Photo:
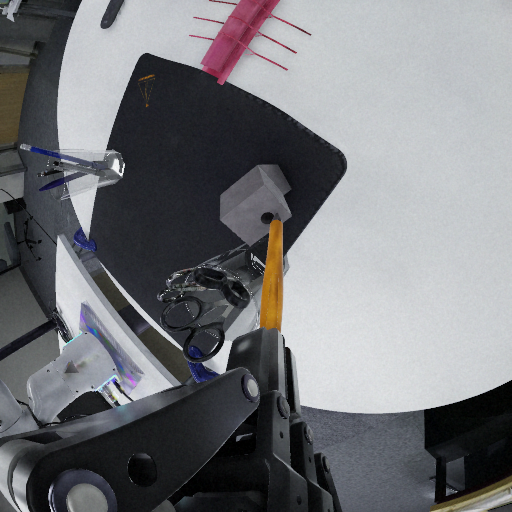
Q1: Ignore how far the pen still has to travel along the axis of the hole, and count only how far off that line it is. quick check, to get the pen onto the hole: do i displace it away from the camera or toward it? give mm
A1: away from the camera, 1.7 mm
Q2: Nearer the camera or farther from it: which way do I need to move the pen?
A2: Farther from it.
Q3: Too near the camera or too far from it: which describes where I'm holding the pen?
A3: Too near the camera.
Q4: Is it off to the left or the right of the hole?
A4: right
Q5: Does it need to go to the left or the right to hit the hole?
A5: left
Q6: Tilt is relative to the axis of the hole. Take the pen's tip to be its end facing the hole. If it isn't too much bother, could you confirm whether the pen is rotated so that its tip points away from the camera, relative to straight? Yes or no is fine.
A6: Yes
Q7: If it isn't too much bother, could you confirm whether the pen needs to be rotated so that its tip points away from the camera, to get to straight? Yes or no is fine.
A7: No
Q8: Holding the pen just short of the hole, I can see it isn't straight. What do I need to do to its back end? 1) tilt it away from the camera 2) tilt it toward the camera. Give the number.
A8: 1
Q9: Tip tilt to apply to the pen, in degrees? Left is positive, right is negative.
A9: +10°
